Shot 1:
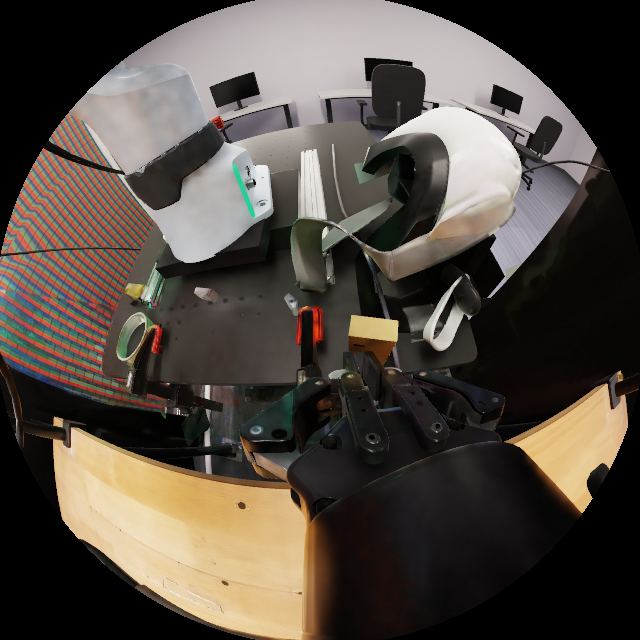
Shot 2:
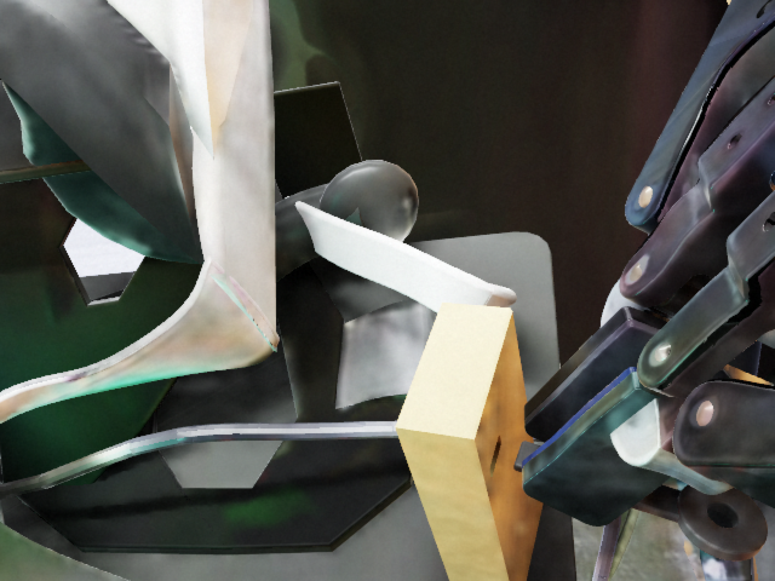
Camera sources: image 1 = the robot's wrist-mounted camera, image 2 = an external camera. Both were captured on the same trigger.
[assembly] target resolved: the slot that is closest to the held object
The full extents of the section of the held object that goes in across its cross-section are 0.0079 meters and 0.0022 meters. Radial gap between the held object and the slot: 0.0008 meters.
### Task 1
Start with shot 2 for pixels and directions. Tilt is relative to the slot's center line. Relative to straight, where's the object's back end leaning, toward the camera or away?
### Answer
It's leaning away from the camera.
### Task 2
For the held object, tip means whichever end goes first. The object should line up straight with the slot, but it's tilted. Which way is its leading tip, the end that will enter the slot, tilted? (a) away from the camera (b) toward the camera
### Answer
b
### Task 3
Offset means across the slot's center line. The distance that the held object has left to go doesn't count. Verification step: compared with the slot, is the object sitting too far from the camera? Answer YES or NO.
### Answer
YES
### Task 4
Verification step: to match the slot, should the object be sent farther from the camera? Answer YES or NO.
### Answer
NO
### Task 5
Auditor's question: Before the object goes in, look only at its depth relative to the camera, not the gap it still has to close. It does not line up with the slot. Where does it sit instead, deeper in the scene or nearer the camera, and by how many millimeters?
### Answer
Deeper in the scene, 2.7 mm
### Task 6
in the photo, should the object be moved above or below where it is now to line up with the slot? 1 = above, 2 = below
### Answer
2
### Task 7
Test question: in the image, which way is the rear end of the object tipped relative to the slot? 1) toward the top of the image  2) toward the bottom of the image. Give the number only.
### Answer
2
